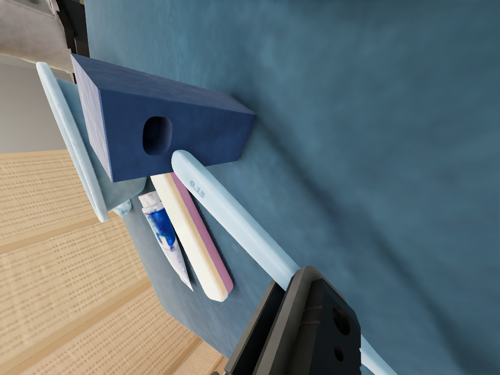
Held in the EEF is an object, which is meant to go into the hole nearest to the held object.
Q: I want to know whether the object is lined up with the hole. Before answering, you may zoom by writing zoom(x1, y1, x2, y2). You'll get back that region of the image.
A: zoom(110, 70, 280, 240)
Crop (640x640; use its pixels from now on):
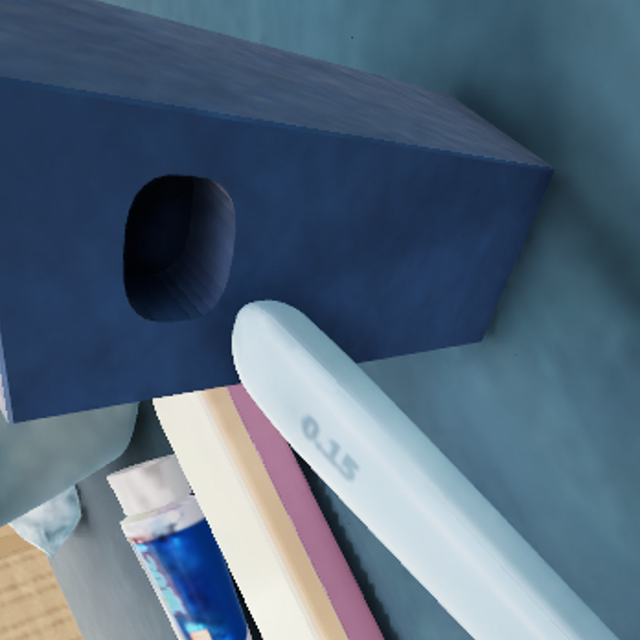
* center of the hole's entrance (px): (181, 254)
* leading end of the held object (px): (241, 316)
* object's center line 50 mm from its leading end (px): (498, 594)
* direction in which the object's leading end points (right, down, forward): [-0.69, -0.71, 0.14]
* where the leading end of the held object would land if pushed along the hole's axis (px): (225, 298)

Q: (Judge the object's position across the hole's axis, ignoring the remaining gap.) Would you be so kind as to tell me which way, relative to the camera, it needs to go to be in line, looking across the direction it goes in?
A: Toward the camera

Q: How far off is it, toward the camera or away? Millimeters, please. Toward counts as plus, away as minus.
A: -9.0 mm

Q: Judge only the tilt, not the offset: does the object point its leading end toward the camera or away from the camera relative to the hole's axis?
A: toward

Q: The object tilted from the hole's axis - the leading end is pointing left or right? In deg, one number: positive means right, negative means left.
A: -1

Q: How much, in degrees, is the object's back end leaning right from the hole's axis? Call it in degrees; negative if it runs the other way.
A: +1
